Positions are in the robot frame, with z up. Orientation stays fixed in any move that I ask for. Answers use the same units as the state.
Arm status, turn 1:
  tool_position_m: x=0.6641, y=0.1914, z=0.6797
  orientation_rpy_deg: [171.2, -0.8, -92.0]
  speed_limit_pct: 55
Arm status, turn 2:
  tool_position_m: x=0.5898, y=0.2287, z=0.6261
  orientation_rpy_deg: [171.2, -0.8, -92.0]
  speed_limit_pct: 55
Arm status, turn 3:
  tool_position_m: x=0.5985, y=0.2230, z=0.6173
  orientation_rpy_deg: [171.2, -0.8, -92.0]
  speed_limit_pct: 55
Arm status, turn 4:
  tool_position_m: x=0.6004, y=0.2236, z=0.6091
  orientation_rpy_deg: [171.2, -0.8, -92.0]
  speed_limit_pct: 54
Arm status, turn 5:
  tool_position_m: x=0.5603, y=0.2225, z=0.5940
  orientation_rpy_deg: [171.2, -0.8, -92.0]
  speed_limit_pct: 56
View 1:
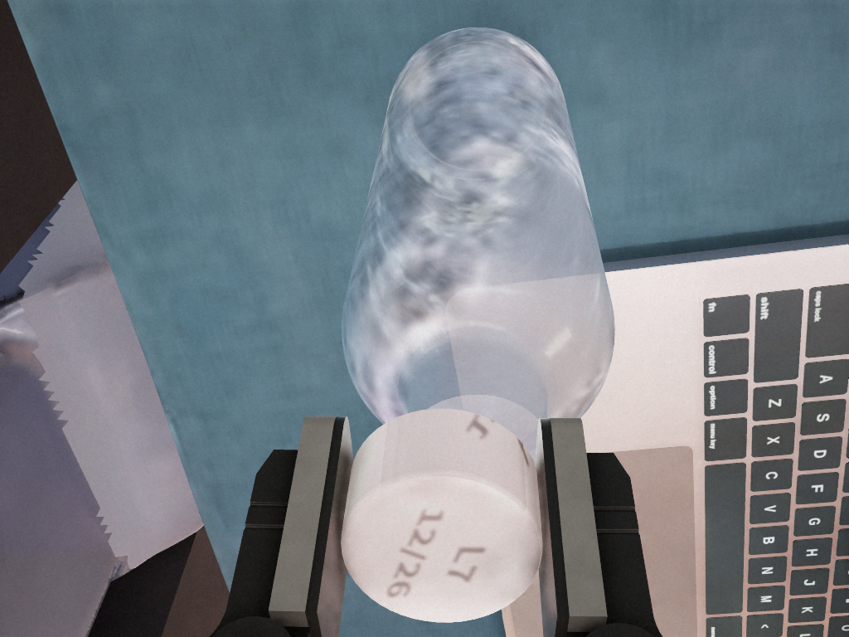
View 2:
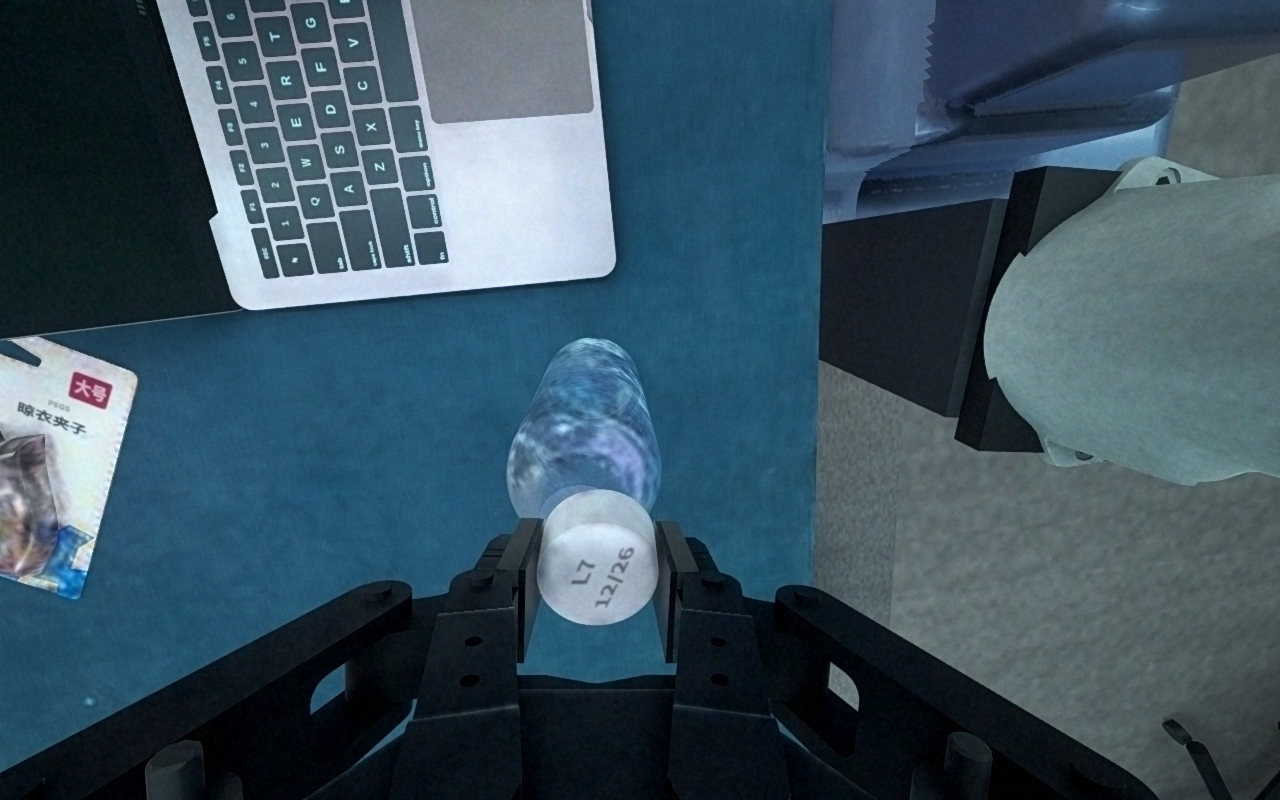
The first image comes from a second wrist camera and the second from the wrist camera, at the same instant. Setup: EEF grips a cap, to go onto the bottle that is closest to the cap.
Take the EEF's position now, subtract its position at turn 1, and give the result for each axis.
x=-0.1038, y=0.0311, z=-0.0857
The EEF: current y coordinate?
0.2225 m
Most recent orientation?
[171.2, -0.8, -92.0]
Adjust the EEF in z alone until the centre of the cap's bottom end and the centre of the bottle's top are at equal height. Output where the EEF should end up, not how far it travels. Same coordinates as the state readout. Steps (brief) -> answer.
Now at x=0.5603, y=0.2225, z=0.5940
Move by x=0.0000, y=0.0000, z=-0.0081
x: 0.5603 + 0.0000 = 0.5603
y: 0.2225 + 0.0000 = 0.2225
z: 0.5940 - 0.0081 = 0.5859
=> x=0.5603, y=0.2225, z=0.5859
